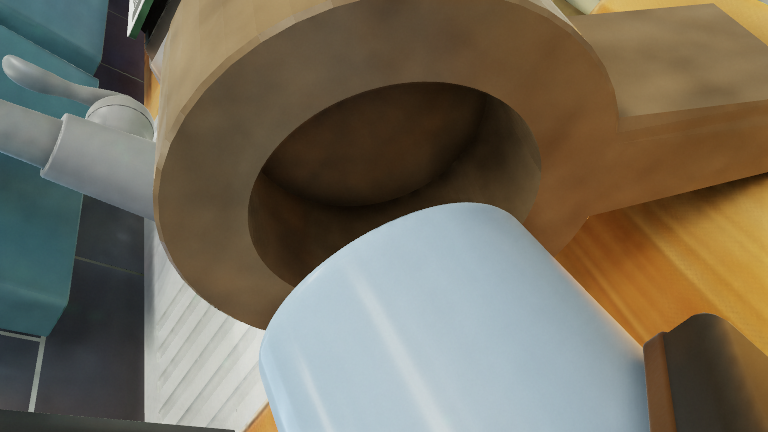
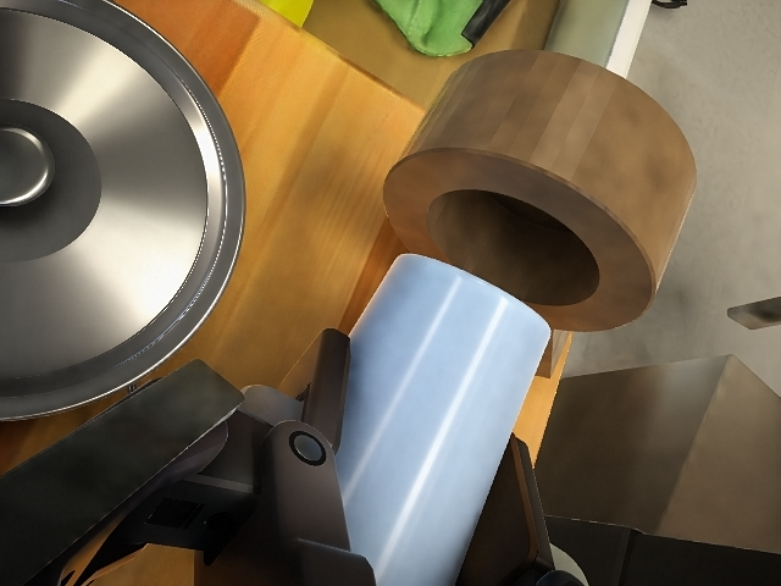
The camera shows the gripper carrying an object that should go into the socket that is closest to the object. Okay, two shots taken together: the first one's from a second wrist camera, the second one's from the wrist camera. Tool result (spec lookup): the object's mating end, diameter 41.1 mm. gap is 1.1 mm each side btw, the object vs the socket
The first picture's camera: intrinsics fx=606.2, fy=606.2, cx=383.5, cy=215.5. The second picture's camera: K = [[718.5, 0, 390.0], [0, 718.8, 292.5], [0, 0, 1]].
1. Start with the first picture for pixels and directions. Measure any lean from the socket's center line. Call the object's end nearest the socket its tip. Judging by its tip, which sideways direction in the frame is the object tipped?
Left
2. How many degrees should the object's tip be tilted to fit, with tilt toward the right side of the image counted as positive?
14°
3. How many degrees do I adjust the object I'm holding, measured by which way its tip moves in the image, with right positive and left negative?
14°
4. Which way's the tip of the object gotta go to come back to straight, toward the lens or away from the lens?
Away
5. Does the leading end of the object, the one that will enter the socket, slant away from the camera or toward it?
toward
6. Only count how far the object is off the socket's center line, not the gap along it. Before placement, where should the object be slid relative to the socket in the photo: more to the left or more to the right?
It should be slid more to the right.
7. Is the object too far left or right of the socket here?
left
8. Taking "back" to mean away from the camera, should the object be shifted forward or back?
forward
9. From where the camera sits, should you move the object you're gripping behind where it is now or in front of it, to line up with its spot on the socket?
In front
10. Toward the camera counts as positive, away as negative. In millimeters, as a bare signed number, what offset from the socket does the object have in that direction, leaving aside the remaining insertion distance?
-0.8
